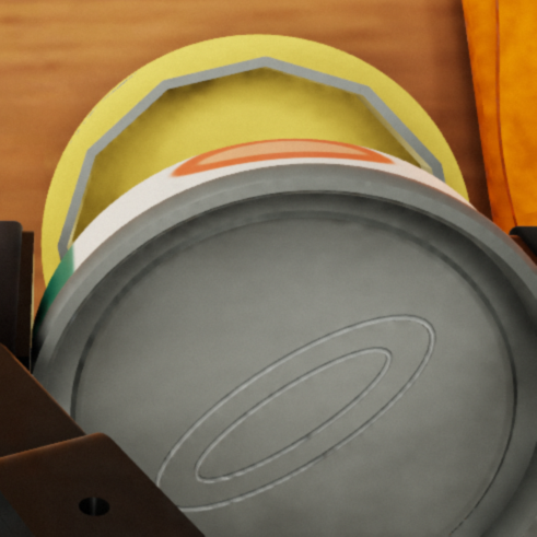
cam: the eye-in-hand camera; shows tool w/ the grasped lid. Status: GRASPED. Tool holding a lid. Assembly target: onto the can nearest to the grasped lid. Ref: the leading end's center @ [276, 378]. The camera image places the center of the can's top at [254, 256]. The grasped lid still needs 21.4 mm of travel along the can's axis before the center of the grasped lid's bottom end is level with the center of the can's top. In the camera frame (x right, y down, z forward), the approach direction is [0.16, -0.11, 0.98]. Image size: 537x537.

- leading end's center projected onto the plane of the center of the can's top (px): [265, 343]

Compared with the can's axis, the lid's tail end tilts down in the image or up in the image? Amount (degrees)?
down, 14°

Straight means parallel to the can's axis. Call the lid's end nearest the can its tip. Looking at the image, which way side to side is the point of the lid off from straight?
Left

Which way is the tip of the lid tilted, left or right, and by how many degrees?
Left, 6 degrees
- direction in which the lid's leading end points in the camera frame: [0.06, -0.35, 0.93]
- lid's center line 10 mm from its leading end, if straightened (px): [283, 397]

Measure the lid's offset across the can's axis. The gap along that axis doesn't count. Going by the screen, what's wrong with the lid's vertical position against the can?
It's low

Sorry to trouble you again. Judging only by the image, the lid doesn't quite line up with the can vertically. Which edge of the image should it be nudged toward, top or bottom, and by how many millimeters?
Top, 12.5 mm
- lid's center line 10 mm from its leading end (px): [291, 418]
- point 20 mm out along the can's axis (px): [263, 277]

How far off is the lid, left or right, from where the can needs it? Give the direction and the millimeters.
1.8 mm right
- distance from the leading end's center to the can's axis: 12.6 mm
